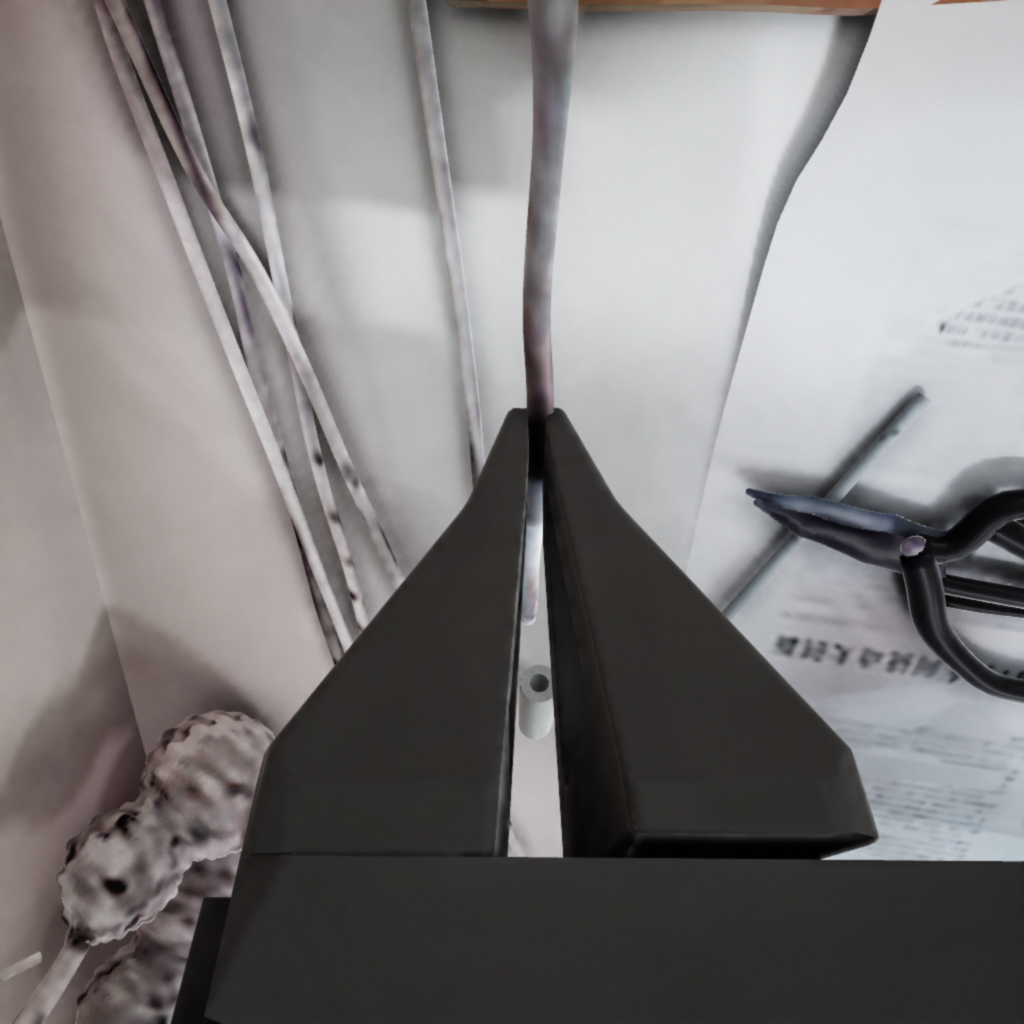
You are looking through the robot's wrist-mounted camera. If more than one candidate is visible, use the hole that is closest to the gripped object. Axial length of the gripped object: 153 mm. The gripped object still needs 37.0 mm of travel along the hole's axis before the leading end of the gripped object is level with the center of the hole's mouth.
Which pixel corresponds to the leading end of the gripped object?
(527, 617)

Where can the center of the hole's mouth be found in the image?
(539, 683)

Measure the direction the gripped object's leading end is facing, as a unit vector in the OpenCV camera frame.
[0.01, 0.59, 0.81]

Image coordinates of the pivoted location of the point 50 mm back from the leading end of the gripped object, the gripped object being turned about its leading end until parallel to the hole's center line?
(532, 518)

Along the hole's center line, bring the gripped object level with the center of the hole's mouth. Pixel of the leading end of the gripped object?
(525, 665)

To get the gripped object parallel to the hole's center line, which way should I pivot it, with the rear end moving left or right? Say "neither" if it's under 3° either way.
neither

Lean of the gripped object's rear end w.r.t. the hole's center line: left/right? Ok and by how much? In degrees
left, 1°

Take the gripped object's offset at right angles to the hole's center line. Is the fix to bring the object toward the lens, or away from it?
Toward the lens, 5.6 mm.

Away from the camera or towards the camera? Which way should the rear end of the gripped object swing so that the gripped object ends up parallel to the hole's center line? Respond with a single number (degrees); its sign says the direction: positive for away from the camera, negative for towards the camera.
0

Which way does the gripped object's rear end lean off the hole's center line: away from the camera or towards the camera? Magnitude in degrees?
0°

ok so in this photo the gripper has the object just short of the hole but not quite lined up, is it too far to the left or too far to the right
too far to the left

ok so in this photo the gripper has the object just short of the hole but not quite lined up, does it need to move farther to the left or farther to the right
farther to the right
